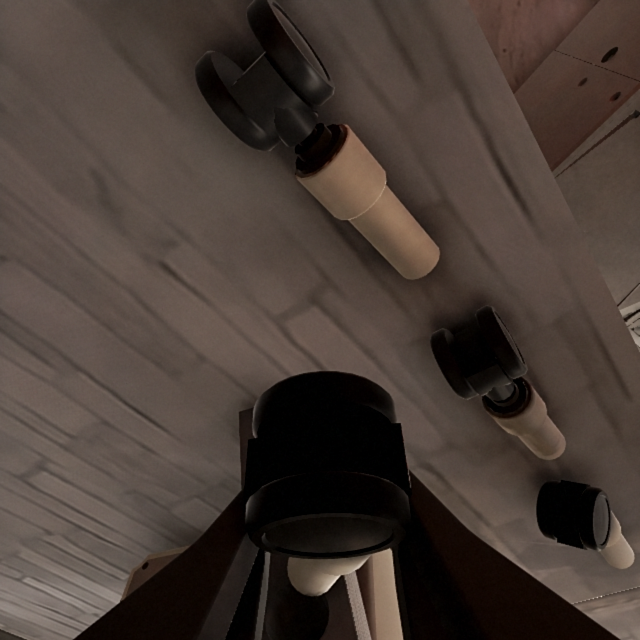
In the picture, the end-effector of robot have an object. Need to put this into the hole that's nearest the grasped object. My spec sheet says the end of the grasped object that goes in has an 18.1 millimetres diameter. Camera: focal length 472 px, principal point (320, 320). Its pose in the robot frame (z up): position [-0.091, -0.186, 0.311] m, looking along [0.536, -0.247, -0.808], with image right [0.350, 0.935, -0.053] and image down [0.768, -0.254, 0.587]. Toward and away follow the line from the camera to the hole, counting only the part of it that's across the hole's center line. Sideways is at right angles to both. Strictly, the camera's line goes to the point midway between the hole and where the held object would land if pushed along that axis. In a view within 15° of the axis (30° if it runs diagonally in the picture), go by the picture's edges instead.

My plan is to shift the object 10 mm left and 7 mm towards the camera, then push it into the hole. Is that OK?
No. Tilt the object's tail end 12° left and 24° away from the camera, pivoting on its leading end. Then make that move, and slide it straight in.
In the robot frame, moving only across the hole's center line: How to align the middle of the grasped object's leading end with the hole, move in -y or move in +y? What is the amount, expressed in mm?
-y, 5 mm
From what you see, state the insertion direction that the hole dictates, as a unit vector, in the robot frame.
[0.99, -0.13, 0.00]
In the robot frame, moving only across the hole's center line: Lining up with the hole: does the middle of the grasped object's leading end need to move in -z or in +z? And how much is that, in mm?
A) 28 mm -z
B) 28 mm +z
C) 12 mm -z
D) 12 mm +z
D
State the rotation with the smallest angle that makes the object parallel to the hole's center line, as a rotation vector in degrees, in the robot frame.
[-2, -13, 23]
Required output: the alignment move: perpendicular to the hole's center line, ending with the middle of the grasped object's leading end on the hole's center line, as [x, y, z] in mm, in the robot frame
[-0.6, -4.7, 11.8]
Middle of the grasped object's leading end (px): (311, 568)
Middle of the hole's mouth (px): (297, 615)
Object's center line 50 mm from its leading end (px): (344, 516)
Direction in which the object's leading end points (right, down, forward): [-0.17, 0.64, 0.75]
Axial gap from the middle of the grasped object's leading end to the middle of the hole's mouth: 4 mm
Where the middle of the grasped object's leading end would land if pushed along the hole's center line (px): (314, 574)
